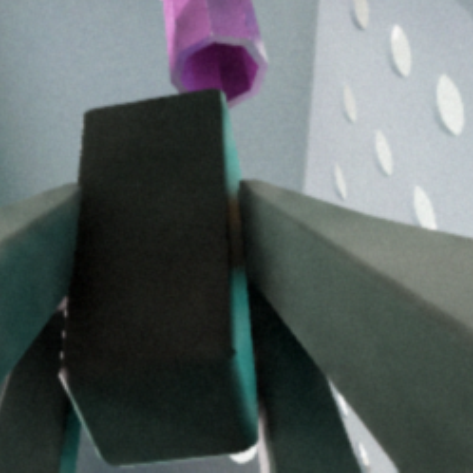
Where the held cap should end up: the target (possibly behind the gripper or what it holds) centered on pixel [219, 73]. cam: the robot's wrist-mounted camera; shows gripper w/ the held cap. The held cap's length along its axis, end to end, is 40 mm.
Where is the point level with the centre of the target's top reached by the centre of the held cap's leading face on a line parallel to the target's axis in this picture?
(161, 90)
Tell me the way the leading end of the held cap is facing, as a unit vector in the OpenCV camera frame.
[0.01, -0.55, 0.83]
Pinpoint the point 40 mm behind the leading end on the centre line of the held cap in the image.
(163, 420)
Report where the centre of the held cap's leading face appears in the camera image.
(166, 155)
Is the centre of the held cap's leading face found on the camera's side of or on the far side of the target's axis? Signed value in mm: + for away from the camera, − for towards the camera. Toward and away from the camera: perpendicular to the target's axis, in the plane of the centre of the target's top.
1.9
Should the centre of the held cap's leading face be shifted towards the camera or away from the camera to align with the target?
Towards
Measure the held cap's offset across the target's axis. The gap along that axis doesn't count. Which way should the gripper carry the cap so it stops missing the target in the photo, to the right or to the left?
It should carry it to the right.
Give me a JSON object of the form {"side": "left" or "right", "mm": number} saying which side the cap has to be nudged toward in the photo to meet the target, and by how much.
{"side": "right", "mm": 9.2}
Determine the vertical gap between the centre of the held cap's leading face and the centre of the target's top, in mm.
14.2 mm
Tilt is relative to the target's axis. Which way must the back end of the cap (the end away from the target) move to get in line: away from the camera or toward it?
Away from the camera
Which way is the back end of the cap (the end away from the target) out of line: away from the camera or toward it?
Toward it
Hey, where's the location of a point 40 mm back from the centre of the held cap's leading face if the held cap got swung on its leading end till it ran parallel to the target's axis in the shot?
(187, 442)
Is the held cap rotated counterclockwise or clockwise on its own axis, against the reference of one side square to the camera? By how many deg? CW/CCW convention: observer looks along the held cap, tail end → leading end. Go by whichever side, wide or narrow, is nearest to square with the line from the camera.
Counterclockwise, 13°
